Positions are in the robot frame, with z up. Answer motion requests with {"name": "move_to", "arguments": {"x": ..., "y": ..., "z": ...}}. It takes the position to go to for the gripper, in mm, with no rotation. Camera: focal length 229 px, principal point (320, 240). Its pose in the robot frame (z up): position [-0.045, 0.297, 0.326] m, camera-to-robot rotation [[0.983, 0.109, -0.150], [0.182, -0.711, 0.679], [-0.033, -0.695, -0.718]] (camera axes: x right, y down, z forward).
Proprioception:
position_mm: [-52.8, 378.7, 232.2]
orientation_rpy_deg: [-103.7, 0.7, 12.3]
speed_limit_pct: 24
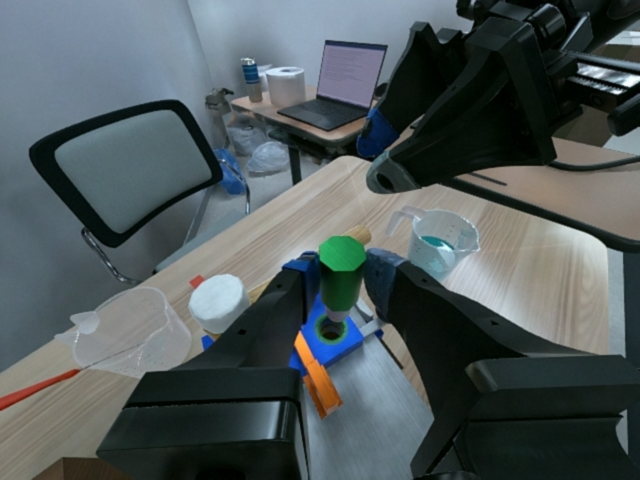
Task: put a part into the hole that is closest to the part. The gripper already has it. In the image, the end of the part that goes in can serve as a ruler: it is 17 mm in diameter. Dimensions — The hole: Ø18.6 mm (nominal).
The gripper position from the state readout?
[-52.8, 378.7, 232.2]

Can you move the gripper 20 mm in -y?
{"name": "move_to", "arguments": {"x": -52.8, "y": 358.7, "z": 232.2}}

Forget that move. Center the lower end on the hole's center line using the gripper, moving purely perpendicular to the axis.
{"name": "move_to", "arguments": {"x": -57.6, "y": 381.3, "z": 232.2}}
